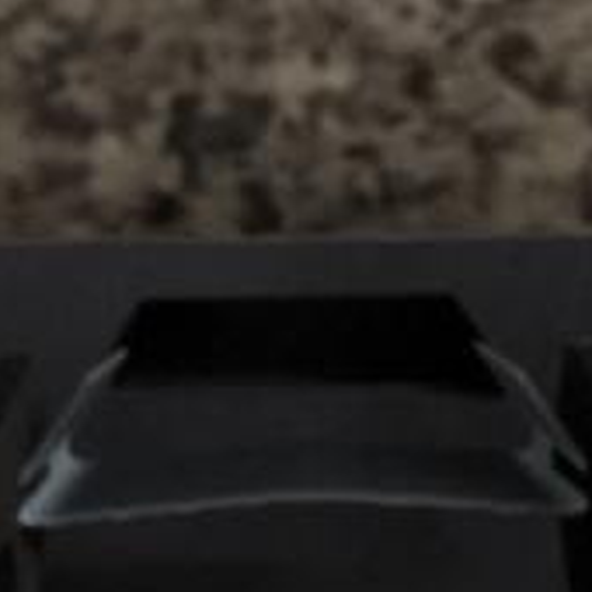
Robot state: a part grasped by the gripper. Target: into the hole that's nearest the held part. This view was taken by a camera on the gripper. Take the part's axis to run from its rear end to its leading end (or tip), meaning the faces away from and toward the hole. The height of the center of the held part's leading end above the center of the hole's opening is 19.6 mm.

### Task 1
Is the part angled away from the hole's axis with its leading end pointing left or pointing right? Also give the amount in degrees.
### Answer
right, 0.1°

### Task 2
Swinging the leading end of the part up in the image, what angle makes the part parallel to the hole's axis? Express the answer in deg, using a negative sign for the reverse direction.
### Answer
+1.5

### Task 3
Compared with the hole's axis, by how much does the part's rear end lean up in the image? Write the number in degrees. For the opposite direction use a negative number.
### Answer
+1.5

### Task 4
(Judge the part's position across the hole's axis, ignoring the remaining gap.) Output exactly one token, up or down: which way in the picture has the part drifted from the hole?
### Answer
down
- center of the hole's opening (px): (297, 350)
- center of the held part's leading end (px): (301, 404)
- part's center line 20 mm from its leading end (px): (304, 440)
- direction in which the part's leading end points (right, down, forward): [-0.03, 0.12, 0.99]
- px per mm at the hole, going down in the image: 9.1
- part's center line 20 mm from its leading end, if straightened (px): (304, 447)
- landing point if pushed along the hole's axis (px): (299, 373)
